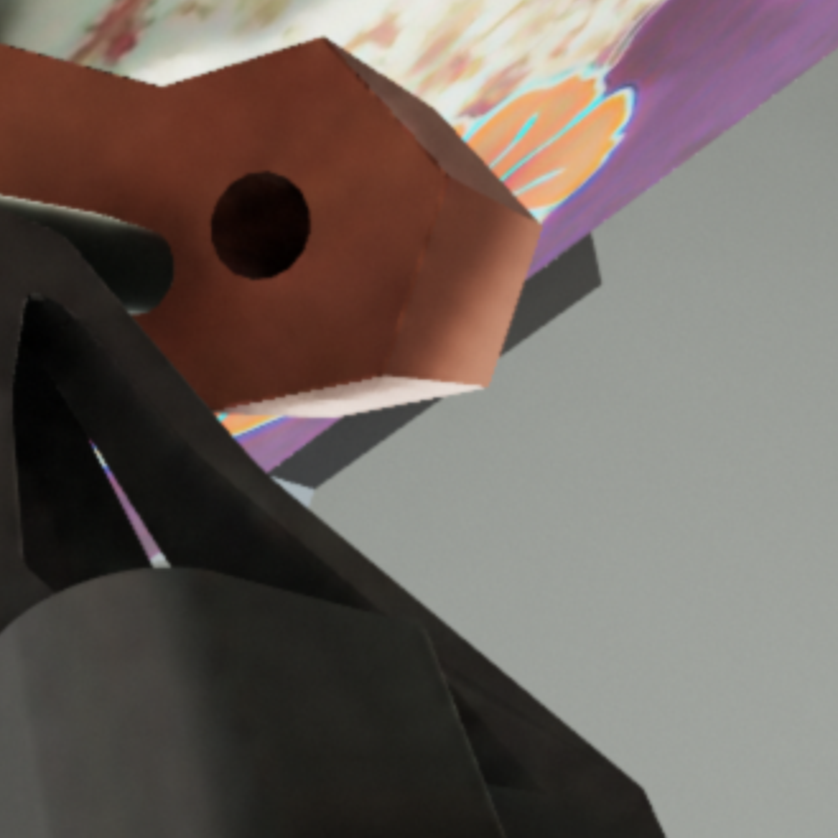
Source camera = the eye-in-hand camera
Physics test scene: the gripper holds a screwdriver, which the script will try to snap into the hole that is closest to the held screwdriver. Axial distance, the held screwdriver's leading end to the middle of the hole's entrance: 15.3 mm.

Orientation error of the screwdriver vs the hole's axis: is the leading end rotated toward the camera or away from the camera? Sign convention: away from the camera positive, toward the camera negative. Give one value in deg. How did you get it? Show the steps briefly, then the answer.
Leading end at [155, 274]
10 mm back along its center line: [89, 261]
If it were straight, that would be at [111, 265]
The difference has a component of 24.2 px away from the camera
At about 8.07 px/mm, that's 24.2 / 8.07 = 3.0 mm
Its rear end leans asin(3.0 / 10) = 17° that way, so its leading end points toward the camera
Answer: -17
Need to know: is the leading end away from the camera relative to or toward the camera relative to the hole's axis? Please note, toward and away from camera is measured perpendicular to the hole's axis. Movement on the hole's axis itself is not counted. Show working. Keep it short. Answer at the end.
Leading end at [155, 274], hole at [259, 225]
Gap along the axis ≈ 15.3 mm
Pushed straight in, it lands at [214, 286]
Its miss has a component of 28.6 px away from the camera
Scale that way ≈ 7.46 px/mm
Offset = 28.6 / 7.46 = 3.8 mm
Answer: away
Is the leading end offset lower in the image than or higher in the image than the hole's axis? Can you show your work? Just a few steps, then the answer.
Leading end at [155, 274], hole at [259, 225]
Gap along the axis ≈ 15.3 mm
Pushed straight in, it lands at [214, 286]
Its miss has a component of 70.1 px down in the image
Scale that way ≈ 8.28 px/mm
Offset = 70.1 / 8.28 = 8.5 mm
Answer: lower
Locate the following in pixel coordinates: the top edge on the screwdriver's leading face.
[164, 236]
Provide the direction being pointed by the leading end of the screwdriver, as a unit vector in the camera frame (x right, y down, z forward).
[0.68, 0.13, 0.72]
